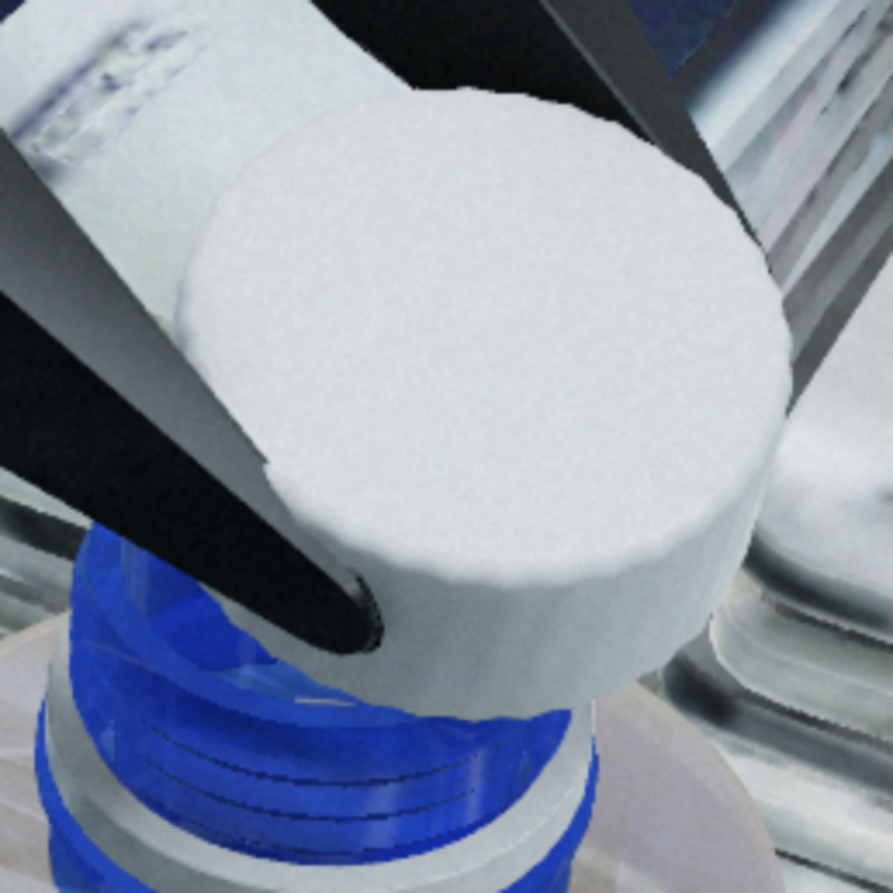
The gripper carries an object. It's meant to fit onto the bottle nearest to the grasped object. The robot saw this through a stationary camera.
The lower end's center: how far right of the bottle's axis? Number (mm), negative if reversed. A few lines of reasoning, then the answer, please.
Lower end at (454, 469), bottle at (331, 554)
Gap along the axis ≈ 5.9 mm
Pushed straight on, it lands at (447, 540)
Its miss has a component of 113.8 px right
Scale that way ≈ 16.2 px/mm
Offset = 113.8 / 16.2 = 7.0 mm
=> 7.0
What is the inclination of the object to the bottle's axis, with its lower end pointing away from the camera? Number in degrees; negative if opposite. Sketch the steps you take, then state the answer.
If it were straight, the object would be seen about 49° from end-on
It's seen about 37° from end-on
Its upper end leans 49 - 37 = 12° toward the camera, so its lower end points away from the camera
=> 12
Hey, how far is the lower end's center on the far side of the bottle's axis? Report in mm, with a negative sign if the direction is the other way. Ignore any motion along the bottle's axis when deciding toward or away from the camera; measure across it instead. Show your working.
Lower end at (454, 469), bottle at (331, 554)
Gap along the axis ≈ 5.9 mm
Pushed straight on, it lands at (447, 540)
Its miss has a component of 24.7 px away from the camera
Scale that way ≈ 10.87 px/mm
Offset = 24.7 / 10.87 = 2.3 mm
=> 2.3
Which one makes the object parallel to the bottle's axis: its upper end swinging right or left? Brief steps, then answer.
Lower end at (454, 469)
10 mm back along its center line: (477, 371)
If it were straight, that would be at (467, 344)
The difference has a component of 11.8 px right
At about 16.78 px/mm, that's 11.8 / 16.78 = 0.7 mm
Its upper end leans asin(0.7 / 10) = 4° that way, so its lower end points left
=> left
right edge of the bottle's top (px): (576, 577)
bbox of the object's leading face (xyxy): [156, 232, 751, 722]
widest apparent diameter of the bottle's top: 488 px
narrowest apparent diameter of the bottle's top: 325 px
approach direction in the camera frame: [-0.06, 0.73, 0.68]
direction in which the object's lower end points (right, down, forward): [-0.11, 0.56, 0.82]
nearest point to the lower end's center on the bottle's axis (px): (337, 483)
